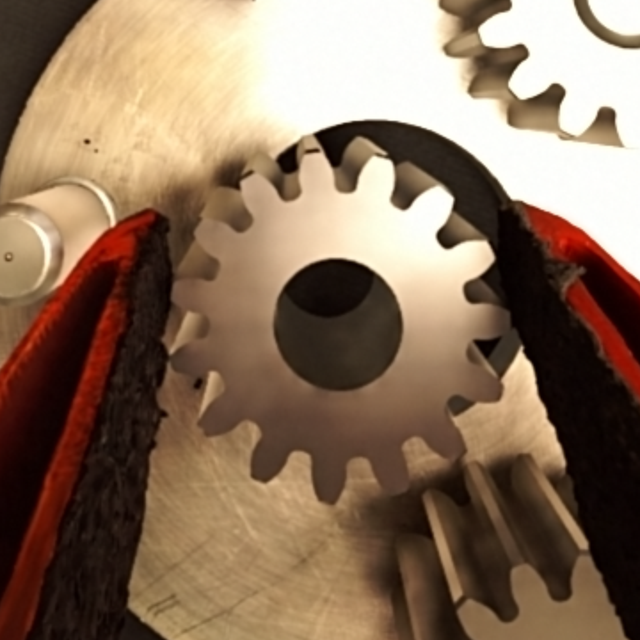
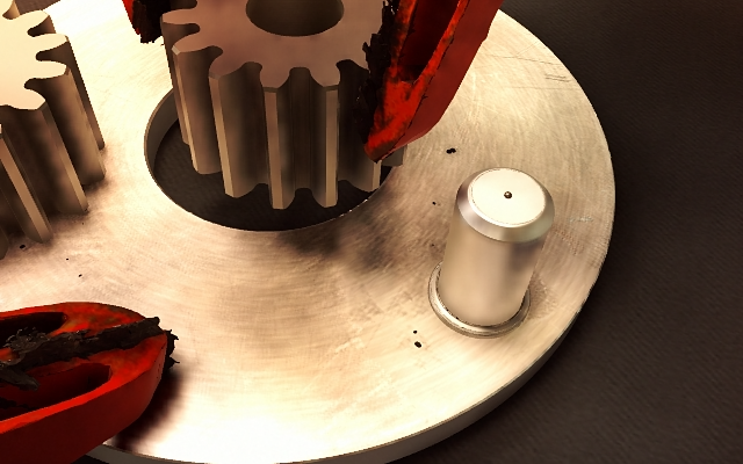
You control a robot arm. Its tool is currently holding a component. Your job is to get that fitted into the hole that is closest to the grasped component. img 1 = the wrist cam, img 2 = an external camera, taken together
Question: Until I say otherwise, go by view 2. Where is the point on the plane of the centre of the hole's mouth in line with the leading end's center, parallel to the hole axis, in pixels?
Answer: (300, 159)

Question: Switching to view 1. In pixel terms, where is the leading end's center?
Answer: (326, 267)

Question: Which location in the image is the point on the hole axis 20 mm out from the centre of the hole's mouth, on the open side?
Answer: (394, 304)

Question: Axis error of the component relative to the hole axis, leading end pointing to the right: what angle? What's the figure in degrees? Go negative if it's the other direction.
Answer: -1

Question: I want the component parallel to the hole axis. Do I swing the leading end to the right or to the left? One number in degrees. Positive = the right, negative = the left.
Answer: 1

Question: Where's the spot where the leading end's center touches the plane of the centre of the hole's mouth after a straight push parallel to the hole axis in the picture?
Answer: (324, 256)

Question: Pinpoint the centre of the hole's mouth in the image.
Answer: (378, 271)

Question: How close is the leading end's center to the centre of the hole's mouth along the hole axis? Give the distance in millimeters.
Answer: 8 mm

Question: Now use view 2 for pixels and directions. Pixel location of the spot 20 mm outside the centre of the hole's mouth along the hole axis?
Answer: (267, 51)

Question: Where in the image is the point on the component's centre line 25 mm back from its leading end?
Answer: (295, 9)

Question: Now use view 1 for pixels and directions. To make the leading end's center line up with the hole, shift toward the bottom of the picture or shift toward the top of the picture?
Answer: down

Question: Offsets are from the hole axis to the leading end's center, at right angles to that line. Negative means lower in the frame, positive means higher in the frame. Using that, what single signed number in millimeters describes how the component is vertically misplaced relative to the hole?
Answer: +2 mm

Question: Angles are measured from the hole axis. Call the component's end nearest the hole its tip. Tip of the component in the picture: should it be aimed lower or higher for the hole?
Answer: lower

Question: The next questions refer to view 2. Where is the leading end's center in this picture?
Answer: (299, 128)

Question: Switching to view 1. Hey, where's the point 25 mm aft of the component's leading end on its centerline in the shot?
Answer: (337, 323)

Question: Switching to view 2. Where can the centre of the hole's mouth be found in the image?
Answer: (274, 132)
